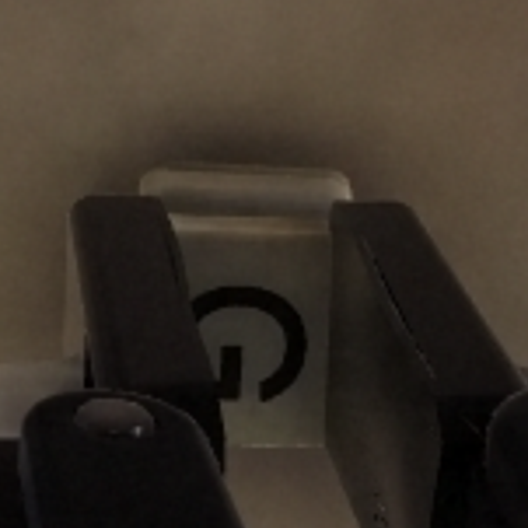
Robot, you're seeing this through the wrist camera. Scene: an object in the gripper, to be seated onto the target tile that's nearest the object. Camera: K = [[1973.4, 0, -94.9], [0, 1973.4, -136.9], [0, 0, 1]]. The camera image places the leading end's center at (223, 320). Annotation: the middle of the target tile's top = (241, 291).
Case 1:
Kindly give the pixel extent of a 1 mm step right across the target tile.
11.0

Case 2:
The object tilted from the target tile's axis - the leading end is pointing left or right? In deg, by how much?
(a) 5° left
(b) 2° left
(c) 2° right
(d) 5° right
a

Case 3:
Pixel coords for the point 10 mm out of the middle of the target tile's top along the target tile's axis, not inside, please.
(253, 344)

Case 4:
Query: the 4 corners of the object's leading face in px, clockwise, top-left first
(119, 211), (340, 218), (326, 427), (108, 420)

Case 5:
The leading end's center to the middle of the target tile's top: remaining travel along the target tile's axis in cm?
0.8 cm

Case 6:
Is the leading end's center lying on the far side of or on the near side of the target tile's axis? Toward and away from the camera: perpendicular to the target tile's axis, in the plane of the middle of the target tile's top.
Near side

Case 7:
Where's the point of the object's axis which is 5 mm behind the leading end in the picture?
(232, 342)

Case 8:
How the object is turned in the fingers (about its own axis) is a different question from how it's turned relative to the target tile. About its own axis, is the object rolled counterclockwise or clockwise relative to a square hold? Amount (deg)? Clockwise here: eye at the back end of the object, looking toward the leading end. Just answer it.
1° clockwise

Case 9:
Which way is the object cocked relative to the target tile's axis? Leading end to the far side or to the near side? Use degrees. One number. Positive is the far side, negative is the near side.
5

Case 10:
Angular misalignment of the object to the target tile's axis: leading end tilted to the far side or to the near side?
Far side

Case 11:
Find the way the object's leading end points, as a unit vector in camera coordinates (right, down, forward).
[0.00, -0.15, 0.99]

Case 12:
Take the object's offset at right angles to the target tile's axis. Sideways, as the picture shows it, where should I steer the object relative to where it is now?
Further right

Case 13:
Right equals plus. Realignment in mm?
2 mm

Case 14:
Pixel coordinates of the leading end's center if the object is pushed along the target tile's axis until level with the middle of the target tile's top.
(215, 280)
